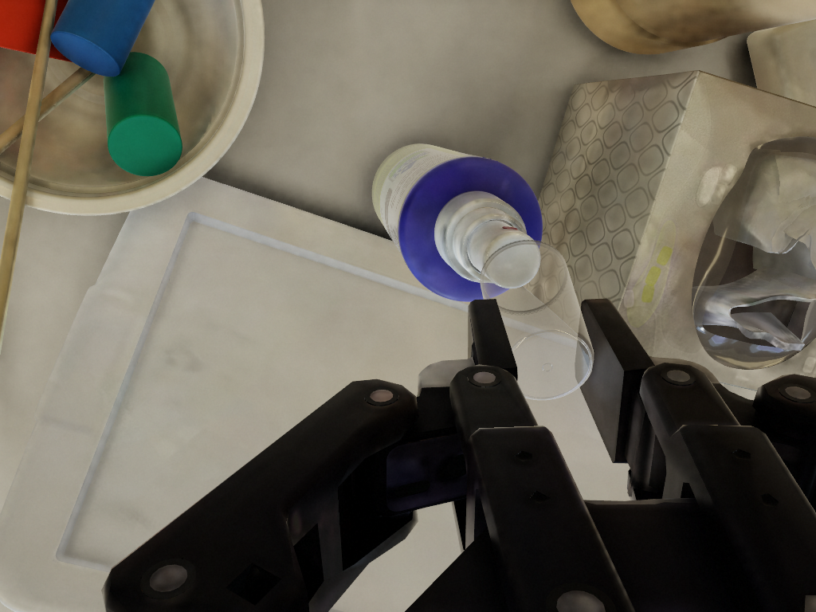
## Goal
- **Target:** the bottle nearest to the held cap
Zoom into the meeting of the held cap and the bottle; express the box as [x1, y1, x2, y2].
[390, 170, 630, 410]
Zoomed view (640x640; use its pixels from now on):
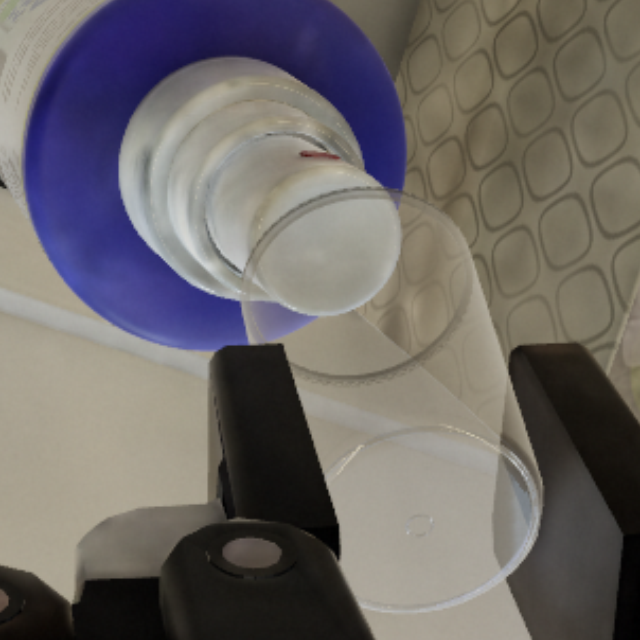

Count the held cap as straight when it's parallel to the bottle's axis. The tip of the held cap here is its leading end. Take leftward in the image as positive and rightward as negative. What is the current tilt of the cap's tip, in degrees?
-6°

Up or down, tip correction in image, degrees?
Down 20°

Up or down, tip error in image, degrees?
Up 20°

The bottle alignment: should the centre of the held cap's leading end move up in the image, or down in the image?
up

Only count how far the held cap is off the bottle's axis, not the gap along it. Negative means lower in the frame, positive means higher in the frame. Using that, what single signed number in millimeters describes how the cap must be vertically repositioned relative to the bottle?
+3.0 mm

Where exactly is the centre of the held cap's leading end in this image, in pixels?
[356, 287]

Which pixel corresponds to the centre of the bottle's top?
[328, 242]

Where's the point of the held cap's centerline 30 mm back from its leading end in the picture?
[406, 474]

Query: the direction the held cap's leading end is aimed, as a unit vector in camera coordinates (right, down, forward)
[-0.01, -0.57, 0.82]

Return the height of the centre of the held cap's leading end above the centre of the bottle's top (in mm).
8.2 mm

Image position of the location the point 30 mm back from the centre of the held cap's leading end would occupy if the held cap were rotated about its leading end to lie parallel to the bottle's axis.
[455, 363]

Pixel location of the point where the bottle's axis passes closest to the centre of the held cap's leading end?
[350, 258]
